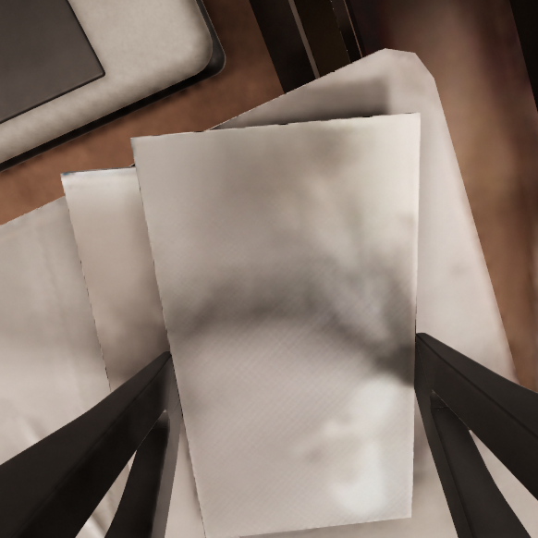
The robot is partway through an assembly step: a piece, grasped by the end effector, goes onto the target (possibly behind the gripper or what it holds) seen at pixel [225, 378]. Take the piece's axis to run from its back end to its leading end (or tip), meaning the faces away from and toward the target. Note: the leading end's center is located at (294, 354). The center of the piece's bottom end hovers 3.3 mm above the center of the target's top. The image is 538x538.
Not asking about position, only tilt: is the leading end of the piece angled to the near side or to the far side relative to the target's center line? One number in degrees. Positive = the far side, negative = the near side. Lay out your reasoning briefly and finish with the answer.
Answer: Leading end at (294, 354)
10 mm back along its center line: (298, 378)
If it were straight, that would be at (299, 378)
The difference has a component of 0.2 px to the far side
At about 3.64 px/mm, that's 0.2 / 3.64 = 0.1 mm
Its back end leans asin(0.1 / 10) = 1° that way, so its leading end points to the near side
So: -1
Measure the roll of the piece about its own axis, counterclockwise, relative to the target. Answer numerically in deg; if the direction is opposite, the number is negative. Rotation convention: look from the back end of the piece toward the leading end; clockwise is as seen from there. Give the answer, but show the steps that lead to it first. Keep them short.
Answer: Across its leading end, its midline runs from (175, 366) to (412, 342)
Matched to the target, that would run from (175, 365) to (412, 343)
So it's rolled about 1° counterclockwise
So: +1
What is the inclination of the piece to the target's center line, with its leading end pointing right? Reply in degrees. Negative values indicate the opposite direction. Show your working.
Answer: Leading end at (294, 354)
10 mm back along its center line: (298, 378)
If it were straight, that would be at (299, 378)
The difference has a component of 0.8 px left
At about 4.27 px/mm, that's 0.8 / 4.27 = 0.2 mm
Its back end leans asin(0.2 / 10) = 1° that way, so its leading end points right
So: +1
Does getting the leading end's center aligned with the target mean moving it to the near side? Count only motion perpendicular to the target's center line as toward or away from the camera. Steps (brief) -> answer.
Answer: Leading end at (294, 354), target at (225, 378)
Gap along the axis ≈ 3.3 mm
Pushed straight on, it lands at (293, 347)
Its miss has a component of 26.2 px to the near side
Scale that way ≈ 3.27 px/mm
Offset = 26.2 / 3.27 = 8.0 mm
So: no
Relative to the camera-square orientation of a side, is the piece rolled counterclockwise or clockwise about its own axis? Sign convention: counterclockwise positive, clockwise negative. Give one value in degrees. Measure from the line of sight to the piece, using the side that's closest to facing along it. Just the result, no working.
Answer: -3
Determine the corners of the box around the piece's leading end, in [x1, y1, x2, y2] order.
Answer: [133, 112, 416, 531]
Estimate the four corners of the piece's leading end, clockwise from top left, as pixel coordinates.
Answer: (133, 137), (416, 112), (409, 508), (206, 531)
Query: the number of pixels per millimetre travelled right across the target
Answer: 3.8
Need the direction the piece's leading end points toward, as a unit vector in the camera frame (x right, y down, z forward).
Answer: [-0.06, -0.32, 0.94]
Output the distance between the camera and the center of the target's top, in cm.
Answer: 12.4 cm
